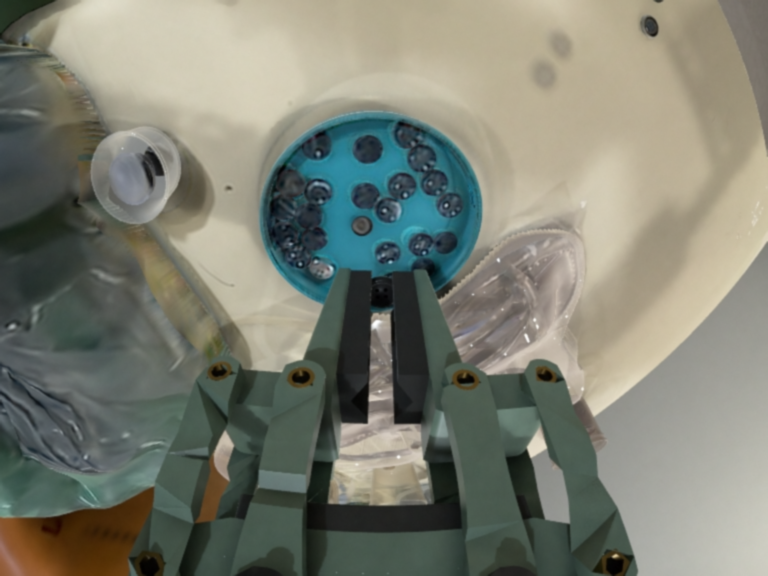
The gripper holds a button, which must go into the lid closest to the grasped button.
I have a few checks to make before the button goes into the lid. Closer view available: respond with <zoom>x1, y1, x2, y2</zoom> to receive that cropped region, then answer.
<zoom>170, 0, 510, 340</zoom>
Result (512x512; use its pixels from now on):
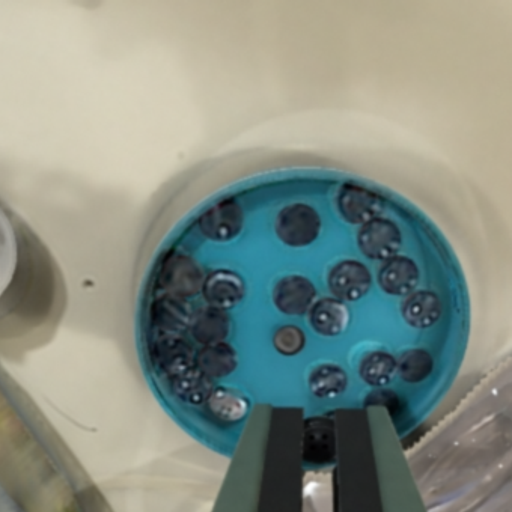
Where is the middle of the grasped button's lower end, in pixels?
(318, 436)
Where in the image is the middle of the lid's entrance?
(305, 343)
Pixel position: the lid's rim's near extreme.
(280, 178)
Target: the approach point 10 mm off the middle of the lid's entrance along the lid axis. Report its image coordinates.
(308, 360)
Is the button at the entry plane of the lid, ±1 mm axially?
No
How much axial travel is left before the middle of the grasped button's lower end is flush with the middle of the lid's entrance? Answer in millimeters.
35 mm
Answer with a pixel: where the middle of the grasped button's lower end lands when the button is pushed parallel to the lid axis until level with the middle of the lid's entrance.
(307, 362)
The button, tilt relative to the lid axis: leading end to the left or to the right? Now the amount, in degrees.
Right, 5 degrees
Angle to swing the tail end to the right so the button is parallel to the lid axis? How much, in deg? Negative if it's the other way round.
5
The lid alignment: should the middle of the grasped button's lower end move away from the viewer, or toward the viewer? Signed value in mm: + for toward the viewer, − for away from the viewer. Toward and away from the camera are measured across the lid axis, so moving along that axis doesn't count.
7
